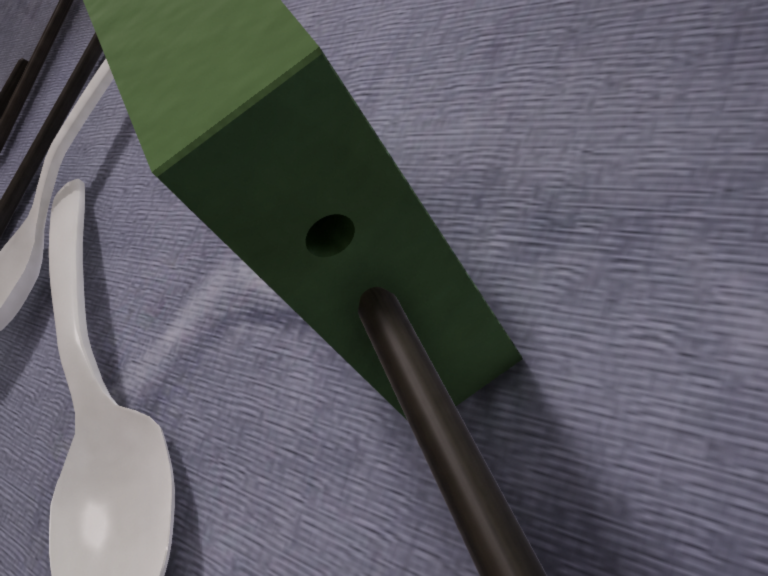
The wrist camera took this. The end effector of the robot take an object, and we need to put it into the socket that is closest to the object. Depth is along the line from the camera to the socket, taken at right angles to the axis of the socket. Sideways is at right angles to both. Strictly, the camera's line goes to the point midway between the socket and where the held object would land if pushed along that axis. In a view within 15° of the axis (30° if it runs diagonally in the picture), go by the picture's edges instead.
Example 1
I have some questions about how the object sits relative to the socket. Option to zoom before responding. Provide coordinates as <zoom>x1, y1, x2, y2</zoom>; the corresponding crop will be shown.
<zoom>160, 176, 560, 576</zoom>
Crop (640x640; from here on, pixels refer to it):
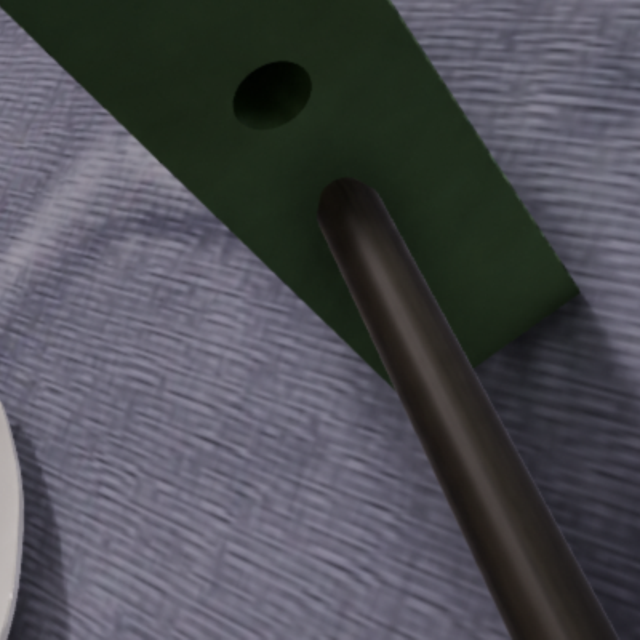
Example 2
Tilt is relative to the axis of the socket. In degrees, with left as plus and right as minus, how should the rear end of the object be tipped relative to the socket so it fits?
-4.0°
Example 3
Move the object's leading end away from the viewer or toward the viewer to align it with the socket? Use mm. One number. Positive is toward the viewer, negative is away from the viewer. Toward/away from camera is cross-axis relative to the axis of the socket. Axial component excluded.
+2.6
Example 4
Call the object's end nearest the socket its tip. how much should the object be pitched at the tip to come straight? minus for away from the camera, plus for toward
+1.6°
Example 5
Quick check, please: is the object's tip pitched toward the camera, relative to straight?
No
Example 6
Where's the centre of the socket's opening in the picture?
(272, 96)
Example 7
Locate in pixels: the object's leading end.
(341, 194)
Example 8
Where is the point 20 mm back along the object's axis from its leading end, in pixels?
(456, 425)
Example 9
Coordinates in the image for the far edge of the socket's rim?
(288, 121)
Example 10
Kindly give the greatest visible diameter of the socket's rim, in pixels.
85
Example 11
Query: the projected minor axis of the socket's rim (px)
62
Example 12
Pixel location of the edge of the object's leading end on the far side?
(352, 213)
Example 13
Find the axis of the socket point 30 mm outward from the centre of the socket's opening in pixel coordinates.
(469, 414)
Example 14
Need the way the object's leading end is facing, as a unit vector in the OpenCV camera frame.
[-0.34, -0.64, 0.69]
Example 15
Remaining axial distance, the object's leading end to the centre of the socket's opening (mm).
9.1 mm
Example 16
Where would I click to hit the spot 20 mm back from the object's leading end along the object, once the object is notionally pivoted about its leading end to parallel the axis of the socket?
(480, 417)
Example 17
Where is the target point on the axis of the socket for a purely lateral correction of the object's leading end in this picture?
(322, 176)
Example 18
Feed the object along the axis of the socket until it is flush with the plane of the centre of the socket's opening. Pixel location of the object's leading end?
(291, 115)
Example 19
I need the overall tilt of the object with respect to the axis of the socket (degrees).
4.3
